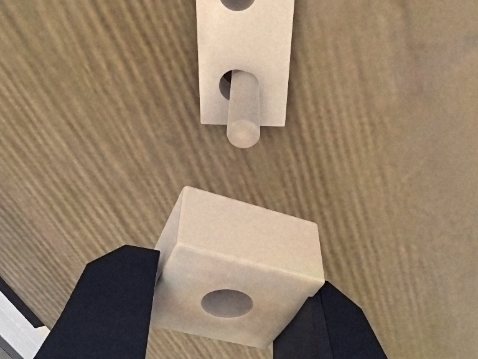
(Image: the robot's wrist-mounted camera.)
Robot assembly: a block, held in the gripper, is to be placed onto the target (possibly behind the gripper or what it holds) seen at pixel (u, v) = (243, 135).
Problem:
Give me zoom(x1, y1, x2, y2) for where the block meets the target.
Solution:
zoom(100, 60, 360, 320)
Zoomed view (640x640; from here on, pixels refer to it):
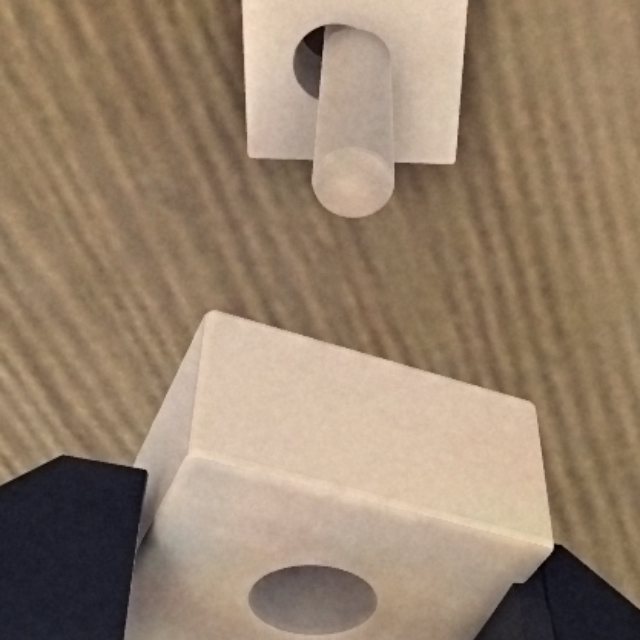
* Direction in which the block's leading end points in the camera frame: [0.01, -0.70, 0.72]
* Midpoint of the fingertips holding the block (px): x=298, y=577
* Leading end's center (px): x=316, y=455
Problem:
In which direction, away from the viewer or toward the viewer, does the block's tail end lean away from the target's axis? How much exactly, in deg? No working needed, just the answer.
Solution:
Away, 9.8°
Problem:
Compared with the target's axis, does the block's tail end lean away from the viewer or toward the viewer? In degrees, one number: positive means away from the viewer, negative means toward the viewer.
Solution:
9.8
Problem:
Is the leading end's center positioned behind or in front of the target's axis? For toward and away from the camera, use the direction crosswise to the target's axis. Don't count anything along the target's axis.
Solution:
Behind
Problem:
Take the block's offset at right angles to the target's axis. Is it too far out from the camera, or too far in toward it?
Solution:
Too far out from the camera, 7.7 mm.
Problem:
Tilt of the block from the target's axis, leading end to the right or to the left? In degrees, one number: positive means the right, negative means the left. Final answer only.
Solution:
-0.7
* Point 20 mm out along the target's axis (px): x=350, y=286
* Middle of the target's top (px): x=353, y=185
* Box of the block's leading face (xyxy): [112, 302, 543, 574]
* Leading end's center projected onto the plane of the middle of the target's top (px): x=328, y=244
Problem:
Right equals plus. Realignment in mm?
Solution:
2.6 mm
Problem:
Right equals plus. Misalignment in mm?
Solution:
-2.6 mm
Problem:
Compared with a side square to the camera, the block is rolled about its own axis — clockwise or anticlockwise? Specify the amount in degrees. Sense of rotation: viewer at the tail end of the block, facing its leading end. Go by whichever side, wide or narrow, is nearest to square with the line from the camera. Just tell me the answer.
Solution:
Clockwise, 19.6°
